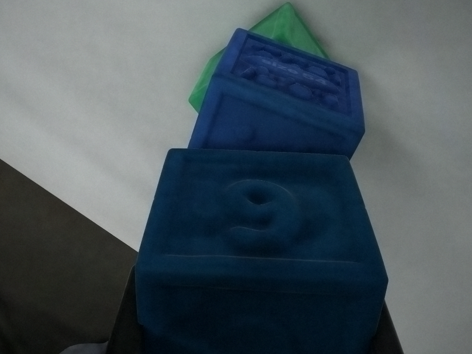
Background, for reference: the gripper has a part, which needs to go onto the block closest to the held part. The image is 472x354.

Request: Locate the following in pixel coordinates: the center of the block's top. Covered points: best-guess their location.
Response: (261, 166)

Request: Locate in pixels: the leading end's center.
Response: (252, 220)

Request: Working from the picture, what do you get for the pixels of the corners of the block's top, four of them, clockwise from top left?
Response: (211, 73), (367, 131), (303, 246), (170, 197)

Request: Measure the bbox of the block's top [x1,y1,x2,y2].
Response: [170, 73, 367, 246]

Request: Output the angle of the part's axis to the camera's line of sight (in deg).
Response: 37°

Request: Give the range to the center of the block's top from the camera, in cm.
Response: 17.9 cm

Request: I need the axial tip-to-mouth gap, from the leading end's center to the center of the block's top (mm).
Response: 19.1 mm

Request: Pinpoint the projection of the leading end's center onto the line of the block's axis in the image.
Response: (254, 198)

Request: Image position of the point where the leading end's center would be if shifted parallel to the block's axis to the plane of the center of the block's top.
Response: (259, 188)

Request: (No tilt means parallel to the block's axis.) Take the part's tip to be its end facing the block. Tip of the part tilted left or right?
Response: Left

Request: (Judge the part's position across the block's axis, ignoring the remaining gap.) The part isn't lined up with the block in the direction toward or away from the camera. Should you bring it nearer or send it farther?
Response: Nearer

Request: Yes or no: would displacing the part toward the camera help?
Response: Yes

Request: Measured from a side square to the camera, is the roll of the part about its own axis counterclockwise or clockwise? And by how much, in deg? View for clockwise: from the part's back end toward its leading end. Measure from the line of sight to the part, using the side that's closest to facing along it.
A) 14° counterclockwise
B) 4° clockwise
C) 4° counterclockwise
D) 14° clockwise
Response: B

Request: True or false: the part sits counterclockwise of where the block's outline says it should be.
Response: True.

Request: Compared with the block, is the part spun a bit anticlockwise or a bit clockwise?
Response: anticlockwise

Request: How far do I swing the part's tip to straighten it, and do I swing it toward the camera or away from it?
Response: 2°, toward the camera

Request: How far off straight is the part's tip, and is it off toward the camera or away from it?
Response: 2°, away from the camera
